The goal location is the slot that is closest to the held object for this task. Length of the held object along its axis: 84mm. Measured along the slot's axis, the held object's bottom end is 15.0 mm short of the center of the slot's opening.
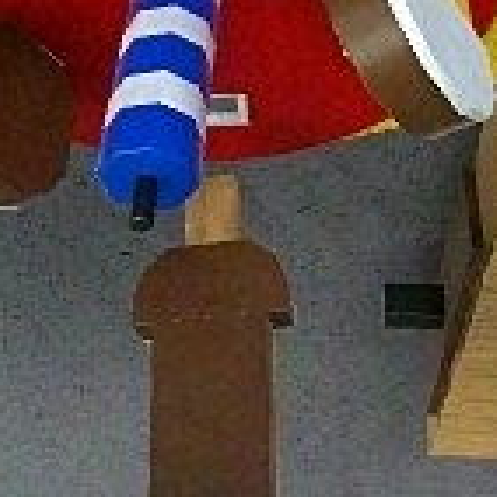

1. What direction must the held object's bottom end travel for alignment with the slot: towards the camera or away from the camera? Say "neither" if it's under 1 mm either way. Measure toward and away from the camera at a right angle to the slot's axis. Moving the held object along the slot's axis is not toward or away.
towards

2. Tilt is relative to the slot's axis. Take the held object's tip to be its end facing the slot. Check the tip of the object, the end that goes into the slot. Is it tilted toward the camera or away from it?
Toward the camera

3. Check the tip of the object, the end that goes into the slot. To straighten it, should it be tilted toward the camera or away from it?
Away from it

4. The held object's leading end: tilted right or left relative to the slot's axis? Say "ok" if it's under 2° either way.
left

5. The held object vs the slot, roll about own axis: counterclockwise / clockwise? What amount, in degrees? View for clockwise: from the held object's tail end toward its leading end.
counterclockwise, 7°

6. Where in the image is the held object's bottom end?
(213, 177)

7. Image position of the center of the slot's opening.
(209, 110)

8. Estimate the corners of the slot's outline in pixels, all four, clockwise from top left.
(176, 101), (240, 98), (243, 120), (180, 122)

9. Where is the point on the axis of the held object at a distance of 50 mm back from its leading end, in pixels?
(213, 442)

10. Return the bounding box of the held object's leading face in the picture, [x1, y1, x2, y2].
[190, 172, 236, 183]

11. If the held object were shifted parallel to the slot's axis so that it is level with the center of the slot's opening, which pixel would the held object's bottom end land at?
(218, 119)

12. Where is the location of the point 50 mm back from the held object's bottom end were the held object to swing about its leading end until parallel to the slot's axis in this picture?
(194, 427)

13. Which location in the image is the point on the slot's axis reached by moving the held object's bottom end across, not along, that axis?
(204, 168)
